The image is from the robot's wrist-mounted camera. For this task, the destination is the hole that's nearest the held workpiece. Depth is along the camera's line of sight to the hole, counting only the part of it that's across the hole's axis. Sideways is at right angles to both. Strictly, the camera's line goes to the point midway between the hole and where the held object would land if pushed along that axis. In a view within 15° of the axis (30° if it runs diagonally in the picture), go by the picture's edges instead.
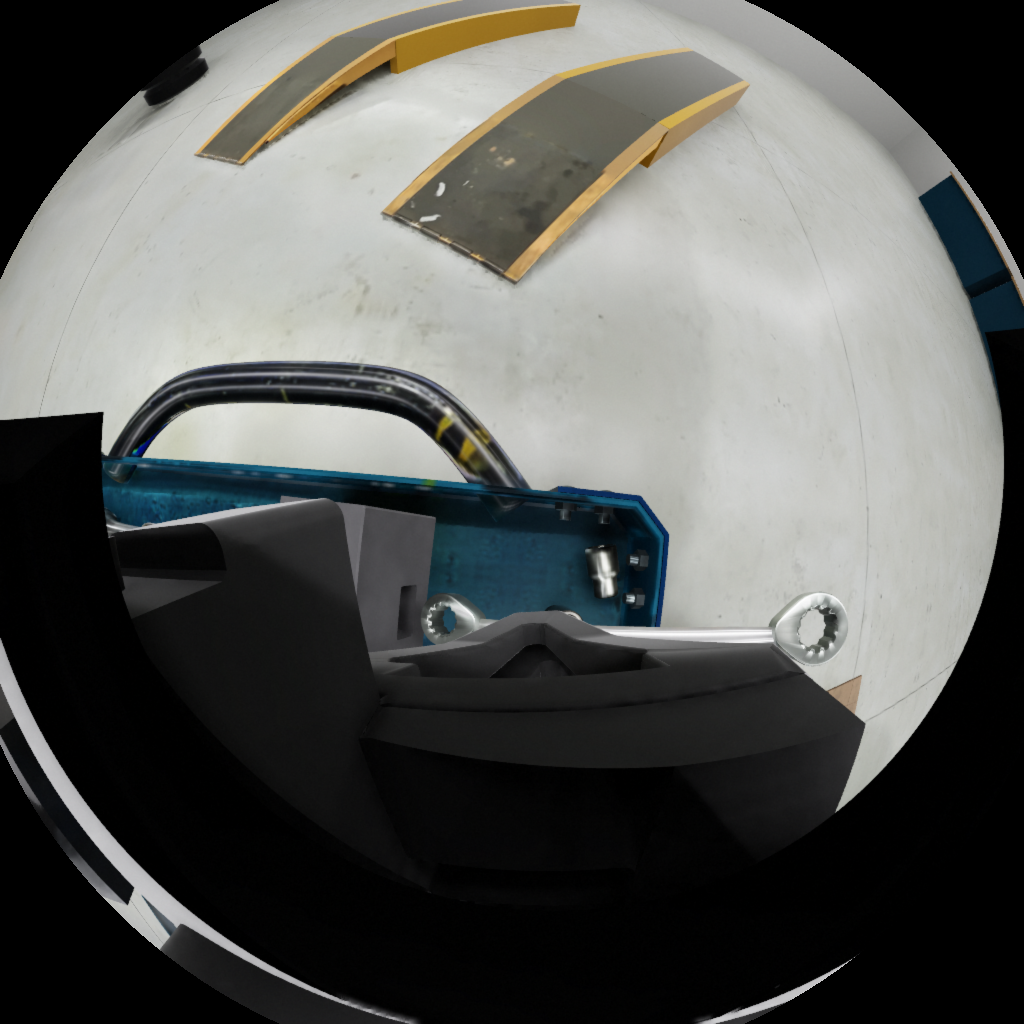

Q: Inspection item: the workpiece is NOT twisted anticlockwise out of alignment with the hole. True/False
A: True

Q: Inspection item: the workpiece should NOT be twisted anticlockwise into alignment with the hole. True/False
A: False

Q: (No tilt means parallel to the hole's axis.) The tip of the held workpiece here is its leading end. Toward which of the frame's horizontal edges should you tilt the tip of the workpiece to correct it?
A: Toward the top edge

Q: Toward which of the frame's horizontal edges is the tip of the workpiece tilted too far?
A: Toward the bottom edge

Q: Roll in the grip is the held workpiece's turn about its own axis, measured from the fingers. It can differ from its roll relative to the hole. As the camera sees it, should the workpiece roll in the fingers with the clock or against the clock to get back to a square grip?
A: against the clock

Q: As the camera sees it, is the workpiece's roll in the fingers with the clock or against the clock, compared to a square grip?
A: with the clock

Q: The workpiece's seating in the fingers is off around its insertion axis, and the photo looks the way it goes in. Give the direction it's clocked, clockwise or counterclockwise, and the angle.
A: clockwise, 20°

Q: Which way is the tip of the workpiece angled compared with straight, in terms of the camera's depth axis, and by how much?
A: Away from the camera, 6°

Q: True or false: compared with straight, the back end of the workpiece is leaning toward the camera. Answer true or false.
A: true
